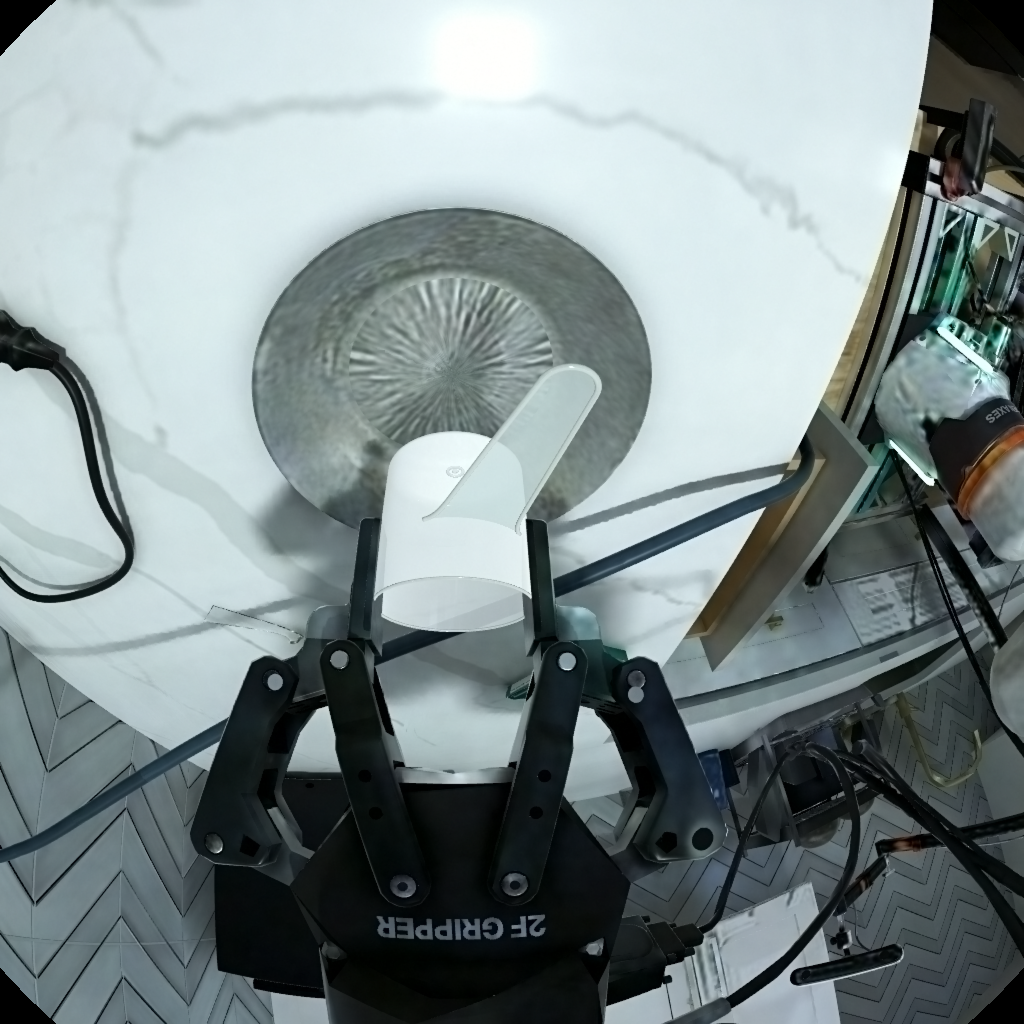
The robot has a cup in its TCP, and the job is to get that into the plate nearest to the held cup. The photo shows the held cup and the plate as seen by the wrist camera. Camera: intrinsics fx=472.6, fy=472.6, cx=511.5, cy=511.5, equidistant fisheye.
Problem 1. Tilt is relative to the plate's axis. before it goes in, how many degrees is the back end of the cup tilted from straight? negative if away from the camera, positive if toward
-13°
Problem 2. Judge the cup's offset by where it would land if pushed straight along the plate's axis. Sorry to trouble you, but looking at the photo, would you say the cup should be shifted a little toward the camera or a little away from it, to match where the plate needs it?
toward
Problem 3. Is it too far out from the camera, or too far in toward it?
Too far out from the camera, 18.0 mm.
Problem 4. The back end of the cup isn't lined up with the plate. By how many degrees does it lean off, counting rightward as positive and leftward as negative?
-5°
